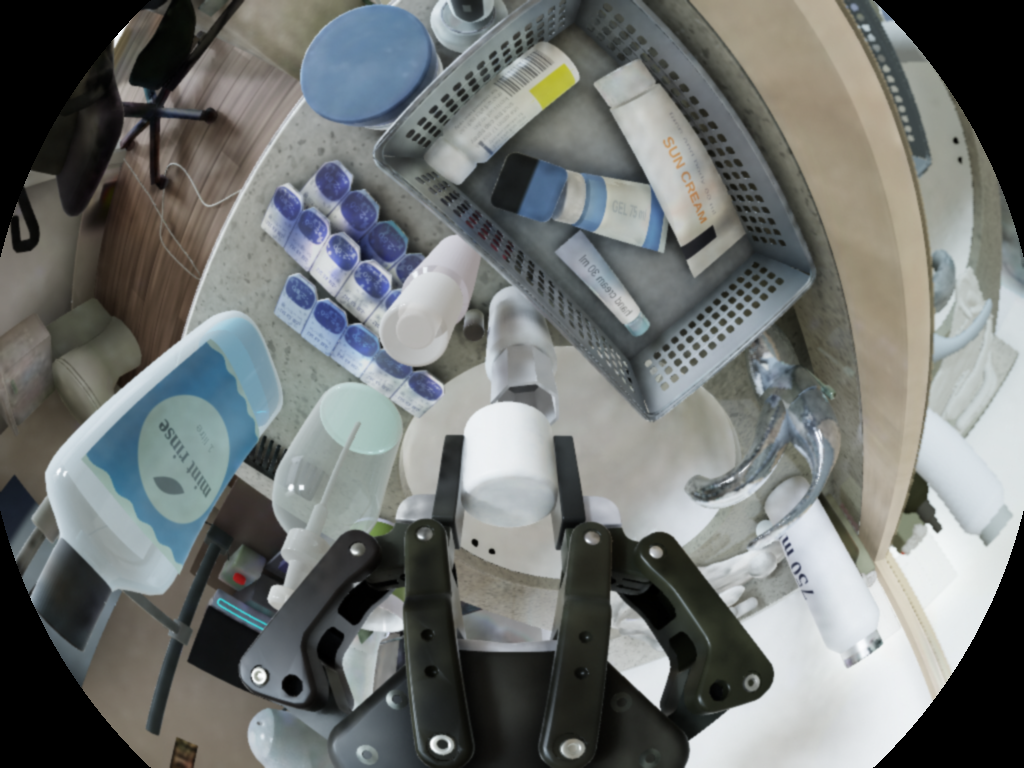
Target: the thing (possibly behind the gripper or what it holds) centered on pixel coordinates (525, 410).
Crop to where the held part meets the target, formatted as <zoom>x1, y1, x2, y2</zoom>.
<zoom>420, 340, 630, 550</zoom>
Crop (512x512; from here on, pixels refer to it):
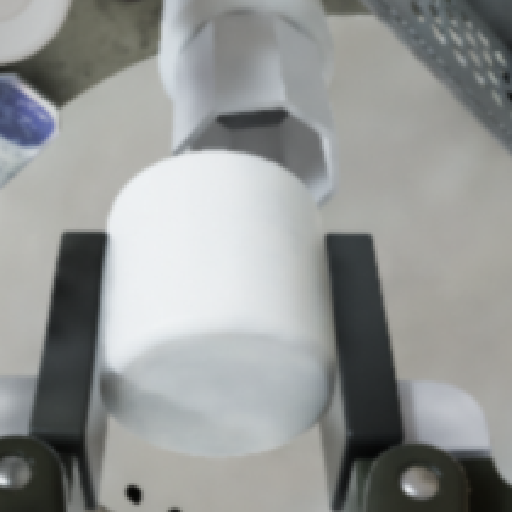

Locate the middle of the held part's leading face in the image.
x=214, y=226

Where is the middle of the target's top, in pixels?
x=257, y=172

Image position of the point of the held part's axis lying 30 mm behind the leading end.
x=217, y=375

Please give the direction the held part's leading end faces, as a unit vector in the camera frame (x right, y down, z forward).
[-0.02, -0.59, 0.81]

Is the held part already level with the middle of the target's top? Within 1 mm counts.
No

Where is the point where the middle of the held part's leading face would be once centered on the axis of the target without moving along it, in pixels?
x=259, y=198

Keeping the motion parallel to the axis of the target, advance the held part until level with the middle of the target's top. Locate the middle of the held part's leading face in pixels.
x=213, y=200

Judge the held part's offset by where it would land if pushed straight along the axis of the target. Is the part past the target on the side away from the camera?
Yes

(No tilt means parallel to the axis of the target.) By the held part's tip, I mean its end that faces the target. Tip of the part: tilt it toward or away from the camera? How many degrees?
Away, 4.3°

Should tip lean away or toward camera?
away

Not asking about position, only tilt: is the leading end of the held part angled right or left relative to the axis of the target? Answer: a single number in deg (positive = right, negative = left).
0.0
